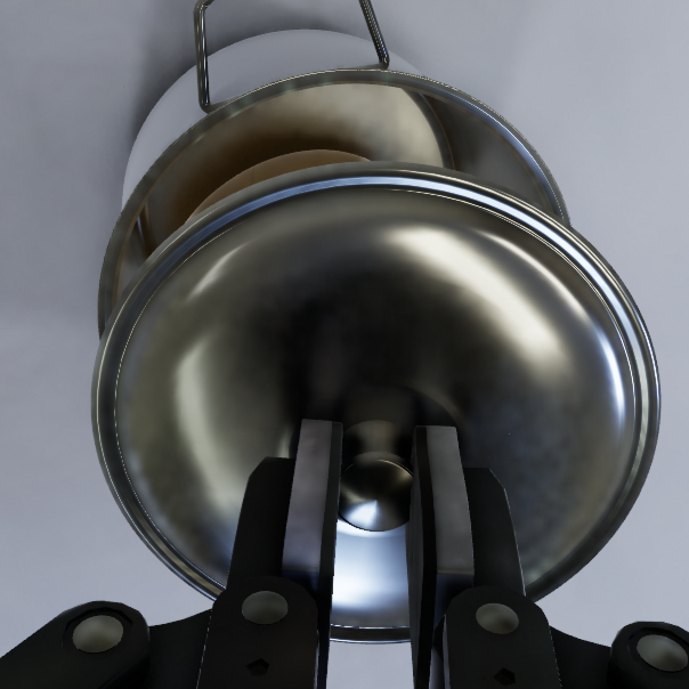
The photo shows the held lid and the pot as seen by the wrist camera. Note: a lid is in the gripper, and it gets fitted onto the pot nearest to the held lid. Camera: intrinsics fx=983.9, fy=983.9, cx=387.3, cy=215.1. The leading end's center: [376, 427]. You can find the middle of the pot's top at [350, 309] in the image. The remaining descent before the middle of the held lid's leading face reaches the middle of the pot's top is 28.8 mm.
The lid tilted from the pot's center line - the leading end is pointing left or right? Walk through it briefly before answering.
Leading end at [376, 427]
10 mm back along its center line: [376, 463]
If it were straight, that would be at [389, 460]
The difference has a component of 13.2 px left
At about 6.2 px/mm, that's 13.2 / 6.2 = 2.1 mm
Its tail end leans asin(2.1 / 10) = 12° that way, so its leading end points right
Answer: Right
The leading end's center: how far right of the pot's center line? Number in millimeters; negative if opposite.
-3.9
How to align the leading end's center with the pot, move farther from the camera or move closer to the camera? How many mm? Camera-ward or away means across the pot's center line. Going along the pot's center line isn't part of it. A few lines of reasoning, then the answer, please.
Leading end at [376, 427], pot at [350, 309]
Gap along the axis ≈ 28.8 mm
Pushed straight on, it lands at [346, 350]
Its miss has a component of 36.5 px farther from the camera
Scale that way ≈ 4.5 px/mm
Offset = 36.5 / 4.5 = 8.1 mm
Answer: 8.1 mm closer
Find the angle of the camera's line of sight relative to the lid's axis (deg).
35
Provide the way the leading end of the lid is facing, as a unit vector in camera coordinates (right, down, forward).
[-0.01, -0.39, 0.92]
